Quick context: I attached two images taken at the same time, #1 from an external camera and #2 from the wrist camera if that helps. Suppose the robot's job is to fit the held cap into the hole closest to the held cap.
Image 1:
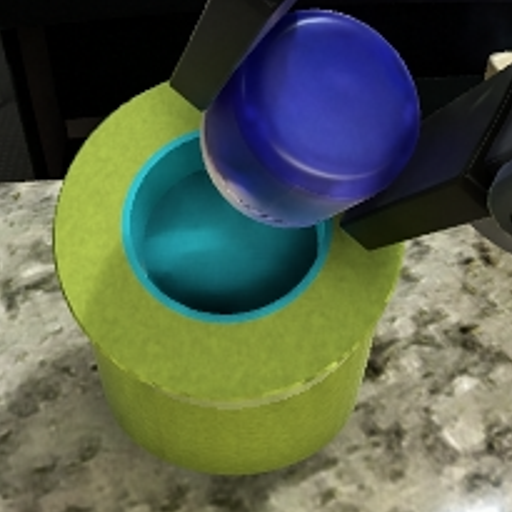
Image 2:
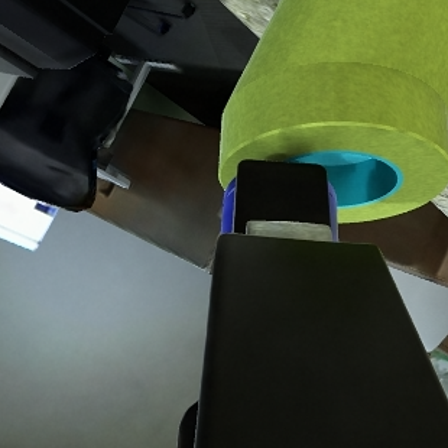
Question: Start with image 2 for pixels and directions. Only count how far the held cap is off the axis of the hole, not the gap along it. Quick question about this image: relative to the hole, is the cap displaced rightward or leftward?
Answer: It's displaced leftward.
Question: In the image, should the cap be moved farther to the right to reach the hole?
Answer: Yes
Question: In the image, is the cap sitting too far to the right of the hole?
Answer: No
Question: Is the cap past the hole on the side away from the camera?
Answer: No
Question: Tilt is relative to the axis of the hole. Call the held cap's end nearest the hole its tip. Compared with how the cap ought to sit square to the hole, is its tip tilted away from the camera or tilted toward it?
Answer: Away from the camera
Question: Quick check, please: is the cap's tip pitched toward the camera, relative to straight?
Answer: No
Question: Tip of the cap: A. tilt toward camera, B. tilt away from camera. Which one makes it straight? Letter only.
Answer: A
